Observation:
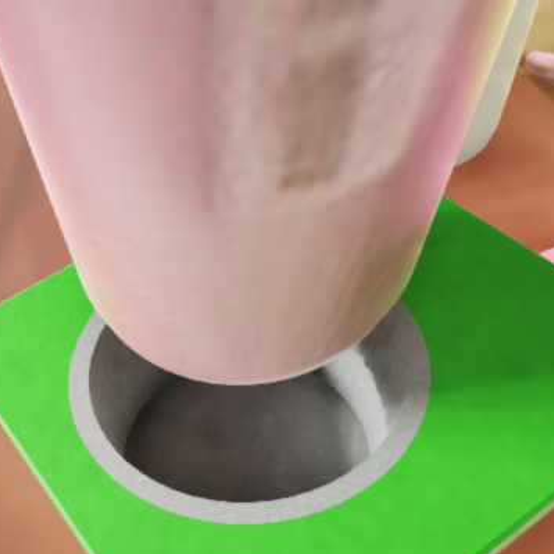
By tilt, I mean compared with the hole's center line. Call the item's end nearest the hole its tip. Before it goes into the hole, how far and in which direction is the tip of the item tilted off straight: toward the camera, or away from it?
11° away from the camera

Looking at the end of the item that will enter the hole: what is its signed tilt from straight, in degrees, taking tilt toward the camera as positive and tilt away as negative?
-11°

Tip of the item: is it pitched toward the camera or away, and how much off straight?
Away, 11°

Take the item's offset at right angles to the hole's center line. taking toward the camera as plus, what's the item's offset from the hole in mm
-13 mm

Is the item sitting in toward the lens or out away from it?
out
